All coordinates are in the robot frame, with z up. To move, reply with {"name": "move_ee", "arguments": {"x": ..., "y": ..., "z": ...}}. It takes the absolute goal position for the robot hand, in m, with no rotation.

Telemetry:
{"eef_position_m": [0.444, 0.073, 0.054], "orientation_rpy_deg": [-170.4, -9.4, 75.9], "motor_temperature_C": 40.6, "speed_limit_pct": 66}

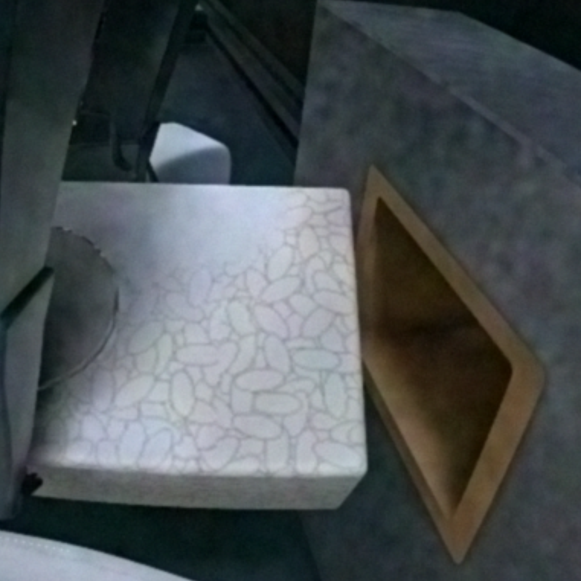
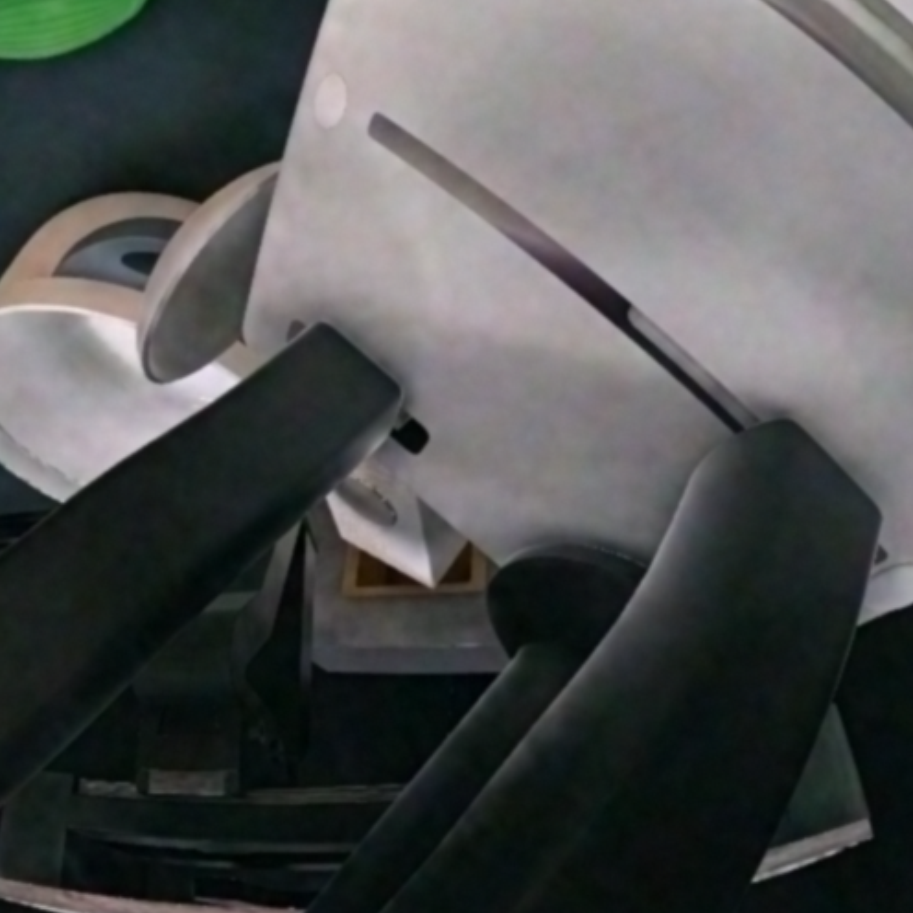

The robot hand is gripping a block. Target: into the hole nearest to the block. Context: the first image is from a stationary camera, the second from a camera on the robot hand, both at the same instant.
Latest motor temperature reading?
40.6 C
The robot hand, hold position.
{"name": "move_ee", "arguments": {"x": 0.444, "y": 0.073, "z": 0.054}}
